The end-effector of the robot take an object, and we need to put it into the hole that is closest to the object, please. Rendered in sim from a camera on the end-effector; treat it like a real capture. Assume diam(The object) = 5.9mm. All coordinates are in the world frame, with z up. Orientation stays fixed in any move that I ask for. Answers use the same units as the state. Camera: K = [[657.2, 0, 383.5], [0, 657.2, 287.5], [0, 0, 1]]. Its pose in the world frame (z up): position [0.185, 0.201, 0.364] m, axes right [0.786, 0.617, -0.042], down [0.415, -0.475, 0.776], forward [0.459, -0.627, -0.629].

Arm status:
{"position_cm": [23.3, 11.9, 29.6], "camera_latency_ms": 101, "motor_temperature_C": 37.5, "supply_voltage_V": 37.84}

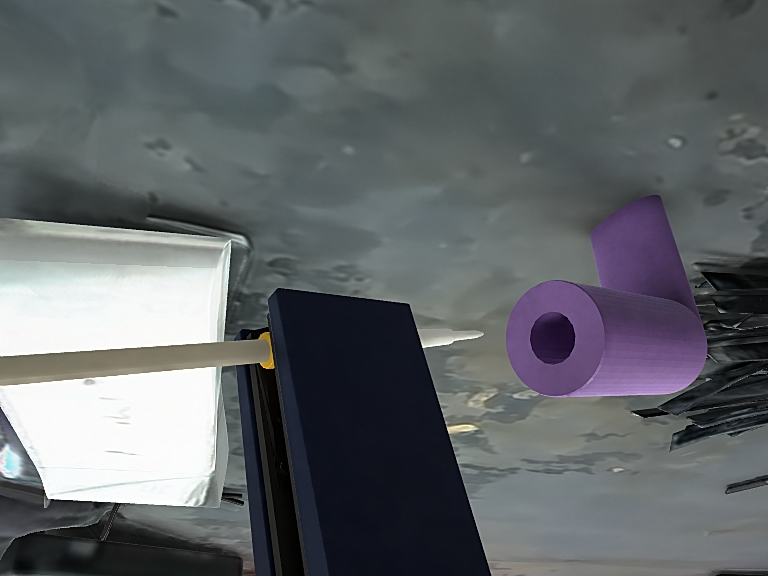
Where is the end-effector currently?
[23.3, 11.9, 29.6]

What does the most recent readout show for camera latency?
101 ms

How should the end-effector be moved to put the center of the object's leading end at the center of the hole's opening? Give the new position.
[25.1, 12.3, 29.1]
